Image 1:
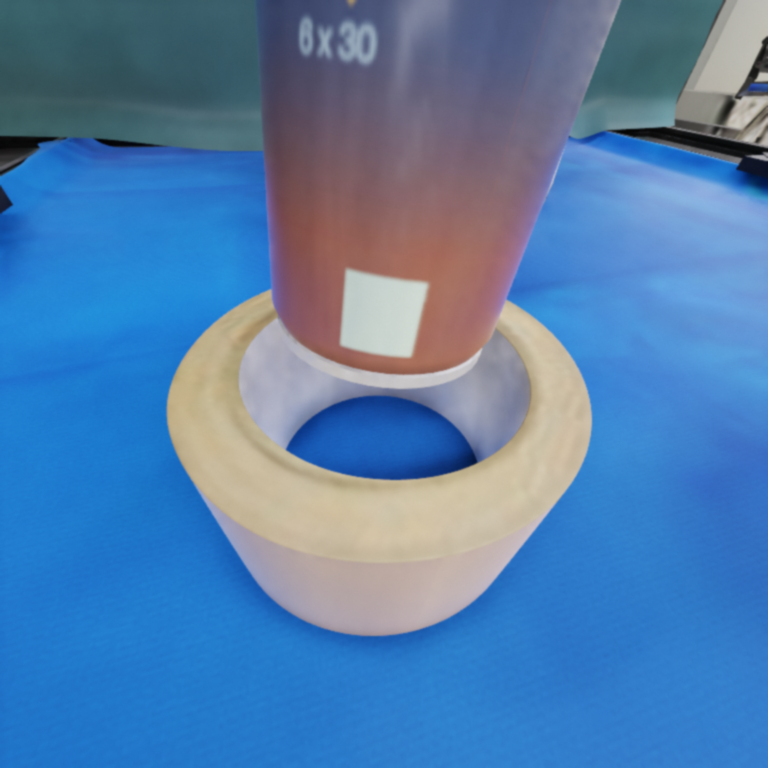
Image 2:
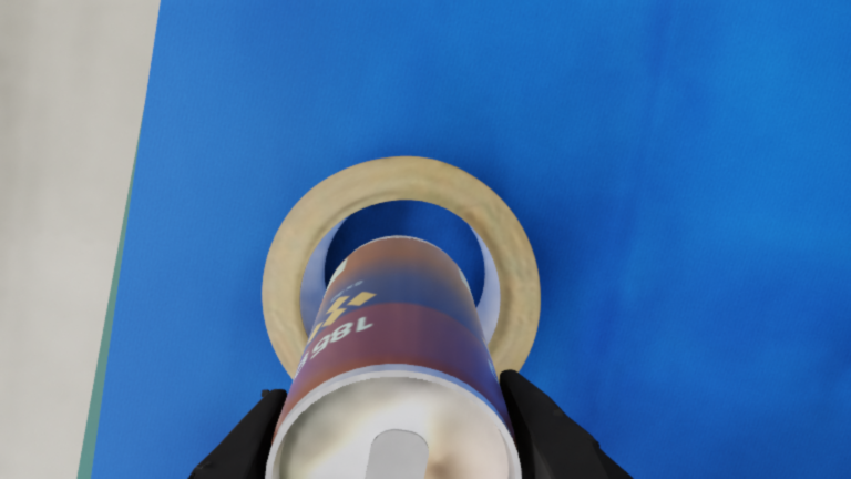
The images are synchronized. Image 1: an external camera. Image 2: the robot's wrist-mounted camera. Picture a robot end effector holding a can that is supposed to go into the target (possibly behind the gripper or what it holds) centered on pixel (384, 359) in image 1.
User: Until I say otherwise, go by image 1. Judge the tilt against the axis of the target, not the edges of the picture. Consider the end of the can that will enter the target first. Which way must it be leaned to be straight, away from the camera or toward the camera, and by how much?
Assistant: Away from the camera, 6°
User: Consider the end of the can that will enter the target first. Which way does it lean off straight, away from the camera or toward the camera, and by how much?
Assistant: Toward the camera, 6°
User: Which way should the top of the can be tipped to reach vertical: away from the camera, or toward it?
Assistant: toward
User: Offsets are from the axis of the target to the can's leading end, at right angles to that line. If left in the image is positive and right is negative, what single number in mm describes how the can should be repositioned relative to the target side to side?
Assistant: -1.0 mm
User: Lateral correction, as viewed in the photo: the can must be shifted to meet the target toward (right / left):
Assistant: Right
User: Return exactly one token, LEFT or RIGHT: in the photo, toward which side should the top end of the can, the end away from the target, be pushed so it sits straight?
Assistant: LEFT
